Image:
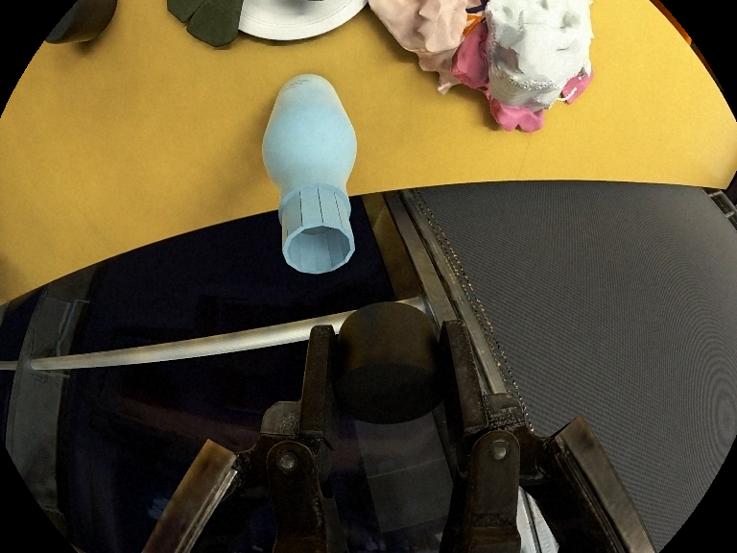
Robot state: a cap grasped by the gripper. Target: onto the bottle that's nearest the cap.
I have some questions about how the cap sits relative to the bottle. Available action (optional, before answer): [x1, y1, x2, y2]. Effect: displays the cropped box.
[230, 140, 500, 410]
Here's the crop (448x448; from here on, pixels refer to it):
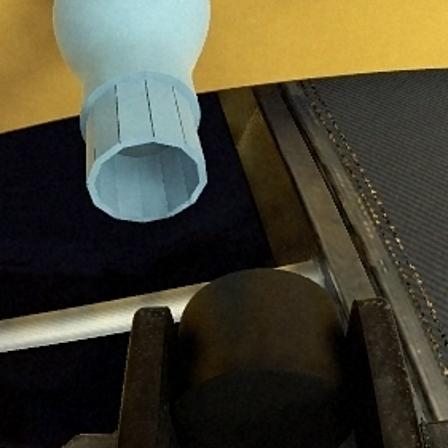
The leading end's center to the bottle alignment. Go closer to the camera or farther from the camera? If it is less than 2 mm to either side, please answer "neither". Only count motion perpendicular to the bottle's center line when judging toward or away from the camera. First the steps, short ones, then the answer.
Leading end at (260, 332), bottle at (147, 183)
Gap along the axis ≈ 42.2 mm
Pushed straight on, it lands at (222, 197)
Its miss has a component of 30.3 px farther from the camera
Scale that way ≈ 2.48 px/mm
Offset = 30.3 / 2.48 = 12.2 mm
Answer: closer
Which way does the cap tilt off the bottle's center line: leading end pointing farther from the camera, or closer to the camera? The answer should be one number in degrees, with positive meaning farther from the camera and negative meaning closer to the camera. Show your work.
If it were straight, the cap would be seen about 67° from end-on
It's seen about 44° from end-on
Its back end leans 67 - 44 = 23° closer to the camera, so its leading end points farther from the camera
Answer: 23
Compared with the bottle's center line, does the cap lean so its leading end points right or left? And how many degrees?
11 degrees right
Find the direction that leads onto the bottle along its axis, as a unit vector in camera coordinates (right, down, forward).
[-0.22, -0.77, 0.60]
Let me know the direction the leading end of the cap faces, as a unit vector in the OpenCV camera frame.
[0.02, -0.51, 0.86]
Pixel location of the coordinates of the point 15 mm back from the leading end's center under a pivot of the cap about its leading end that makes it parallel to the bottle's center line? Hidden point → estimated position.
(277, 392)
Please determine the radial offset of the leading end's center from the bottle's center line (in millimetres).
22.5
